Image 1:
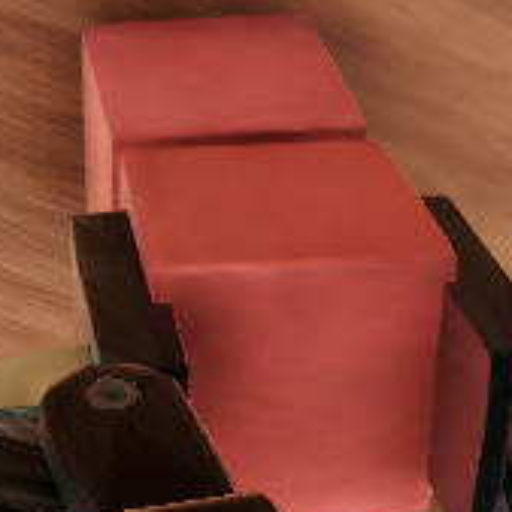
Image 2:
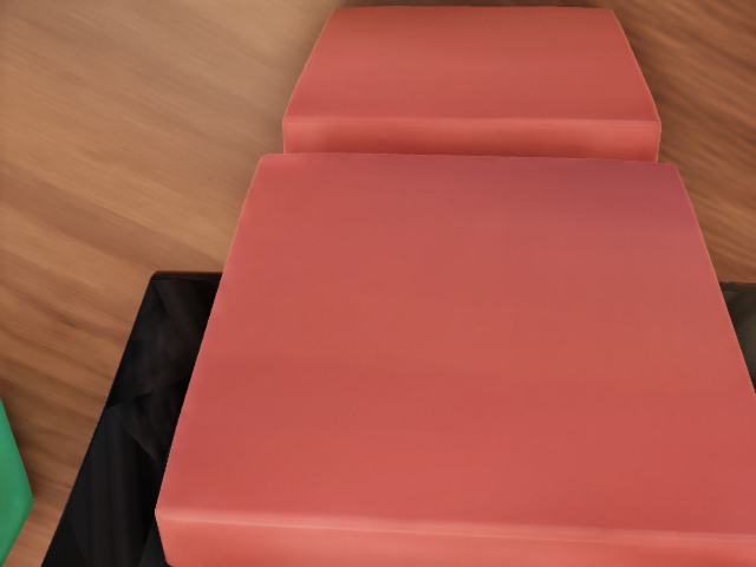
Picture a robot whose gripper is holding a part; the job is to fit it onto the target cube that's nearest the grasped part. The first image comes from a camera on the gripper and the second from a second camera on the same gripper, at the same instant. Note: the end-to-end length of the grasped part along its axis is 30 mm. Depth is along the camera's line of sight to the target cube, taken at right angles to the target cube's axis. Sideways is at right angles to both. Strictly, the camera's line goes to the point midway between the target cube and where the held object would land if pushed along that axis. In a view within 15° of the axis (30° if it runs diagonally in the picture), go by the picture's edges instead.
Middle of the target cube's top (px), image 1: x=238, y=246
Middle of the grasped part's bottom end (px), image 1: x=247, y=262
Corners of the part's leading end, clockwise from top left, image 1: x=118, y=148, x=379, y=137, x=363, y=367, x=117, y=381
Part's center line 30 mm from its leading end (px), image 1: x=301, y=395
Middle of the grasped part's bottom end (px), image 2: x=456, y=302
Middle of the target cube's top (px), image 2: x=462, y=285
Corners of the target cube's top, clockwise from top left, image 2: x=275, y=114, x=669, y=121, x=616, y=425, x=302, y=411
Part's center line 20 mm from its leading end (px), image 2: x=456, y=518
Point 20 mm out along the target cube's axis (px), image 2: x=458, y=459
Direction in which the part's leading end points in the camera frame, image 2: [0.06, -0.67, 0.74]
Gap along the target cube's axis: 2.9 mm
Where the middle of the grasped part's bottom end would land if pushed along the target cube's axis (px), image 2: x=456, y=281
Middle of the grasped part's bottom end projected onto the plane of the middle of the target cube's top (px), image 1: x=242, y=248
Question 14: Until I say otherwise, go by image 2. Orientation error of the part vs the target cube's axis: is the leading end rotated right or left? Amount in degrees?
Left, 1°
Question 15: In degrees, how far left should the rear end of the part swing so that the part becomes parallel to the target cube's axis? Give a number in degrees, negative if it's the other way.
1
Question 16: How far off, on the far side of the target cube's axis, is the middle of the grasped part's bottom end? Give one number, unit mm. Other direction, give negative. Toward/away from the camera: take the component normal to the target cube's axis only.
-0.3
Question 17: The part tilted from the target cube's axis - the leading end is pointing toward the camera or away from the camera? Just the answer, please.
Toward
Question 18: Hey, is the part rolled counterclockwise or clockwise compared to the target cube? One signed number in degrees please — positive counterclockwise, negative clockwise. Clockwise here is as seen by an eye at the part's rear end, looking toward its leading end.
-1
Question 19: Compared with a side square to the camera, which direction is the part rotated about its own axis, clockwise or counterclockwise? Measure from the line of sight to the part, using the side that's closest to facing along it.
Clockwise
